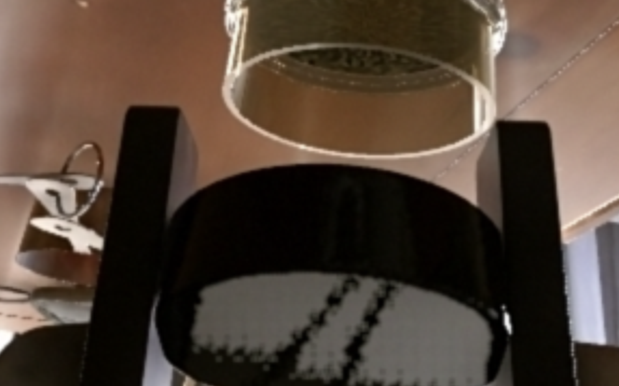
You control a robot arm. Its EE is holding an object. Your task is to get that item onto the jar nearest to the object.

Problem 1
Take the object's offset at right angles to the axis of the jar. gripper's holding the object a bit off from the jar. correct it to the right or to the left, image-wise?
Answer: to the right
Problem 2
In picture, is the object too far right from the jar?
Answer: No
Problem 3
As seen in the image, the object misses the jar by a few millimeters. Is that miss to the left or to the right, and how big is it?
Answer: To the left, 1.6 mm
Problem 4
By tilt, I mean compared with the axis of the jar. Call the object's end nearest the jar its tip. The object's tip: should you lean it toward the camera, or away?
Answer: toward
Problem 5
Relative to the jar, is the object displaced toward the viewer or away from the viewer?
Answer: Away from the viewer
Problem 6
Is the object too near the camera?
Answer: No
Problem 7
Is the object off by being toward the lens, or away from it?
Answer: Away from the lens, 1.8 mm.
